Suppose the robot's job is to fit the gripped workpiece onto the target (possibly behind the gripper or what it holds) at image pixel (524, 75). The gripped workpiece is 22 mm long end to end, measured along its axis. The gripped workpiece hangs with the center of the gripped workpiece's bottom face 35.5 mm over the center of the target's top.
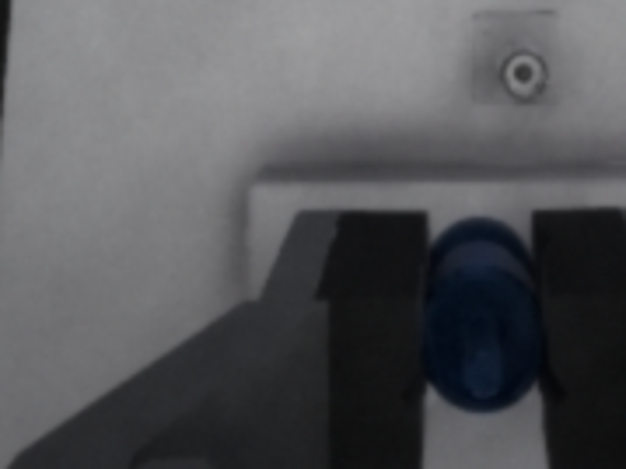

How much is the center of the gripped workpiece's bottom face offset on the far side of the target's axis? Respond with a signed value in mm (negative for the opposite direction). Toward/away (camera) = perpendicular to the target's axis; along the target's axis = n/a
14

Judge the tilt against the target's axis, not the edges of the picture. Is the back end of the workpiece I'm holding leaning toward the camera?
Yes.

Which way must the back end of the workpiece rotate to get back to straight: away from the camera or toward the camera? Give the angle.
Away from the camera, 6°

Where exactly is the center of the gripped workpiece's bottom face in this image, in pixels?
(478, 280)

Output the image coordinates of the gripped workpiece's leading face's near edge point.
(465, 216)

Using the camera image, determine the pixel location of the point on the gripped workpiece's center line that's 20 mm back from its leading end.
(481, 363)

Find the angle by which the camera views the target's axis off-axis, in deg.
13 degrees

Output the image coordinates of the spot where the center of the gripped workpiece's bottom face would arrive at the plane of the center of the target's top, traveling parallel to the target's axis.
(471, 177)

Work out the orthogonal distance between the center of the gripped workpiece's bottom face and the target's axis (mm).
19 mm
